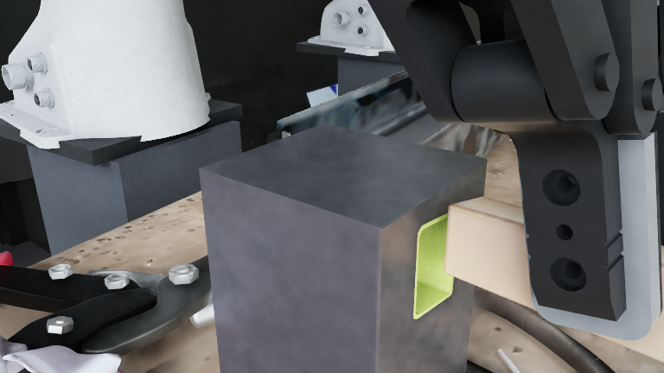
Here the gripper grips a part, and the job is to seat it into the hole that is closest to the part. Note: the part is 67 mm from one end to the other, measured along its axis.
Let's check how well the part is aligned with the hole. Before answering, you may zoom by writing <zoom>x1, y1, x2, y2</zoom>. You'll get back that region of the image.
<zoom>340, 83, 630, 373</zoom>
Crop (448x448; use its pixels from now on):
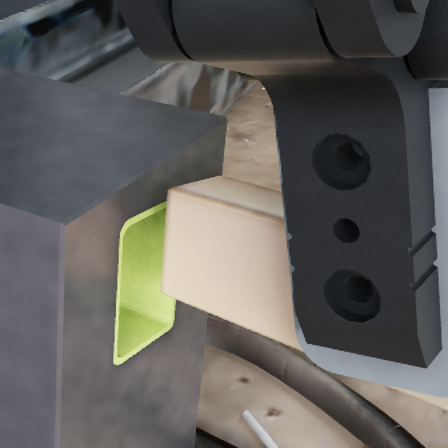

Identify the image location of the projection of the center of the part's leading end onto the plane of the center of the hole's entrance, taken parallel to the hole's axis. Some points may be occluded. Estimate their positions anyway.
(153,222)

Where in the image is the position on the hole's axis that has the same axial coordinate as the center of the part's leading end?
(179,290)

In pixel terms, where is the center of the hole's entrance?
(149,280)

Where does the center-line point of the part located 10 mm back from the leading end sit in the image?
(241,252)

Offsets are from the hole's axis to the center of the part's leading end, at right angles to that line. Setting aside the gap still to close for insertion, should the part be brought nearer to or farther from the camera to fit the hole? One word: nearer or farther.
farther

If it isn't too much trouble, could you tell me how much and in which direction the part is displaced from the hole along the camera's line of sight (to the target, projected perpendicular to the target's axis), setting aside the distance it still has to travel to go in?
5.5 mm toward the camera

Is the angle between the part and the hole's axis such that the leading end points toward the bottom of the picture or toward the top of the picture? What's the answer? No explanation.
Up

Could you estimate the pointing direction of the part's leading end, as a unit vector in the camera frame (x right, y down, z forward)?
[-0.72, -0.25, 0.65]

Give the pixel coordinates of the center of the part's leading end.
(184,232)

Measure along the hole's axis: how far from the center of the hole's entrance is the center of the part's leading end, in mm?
5.4 mm
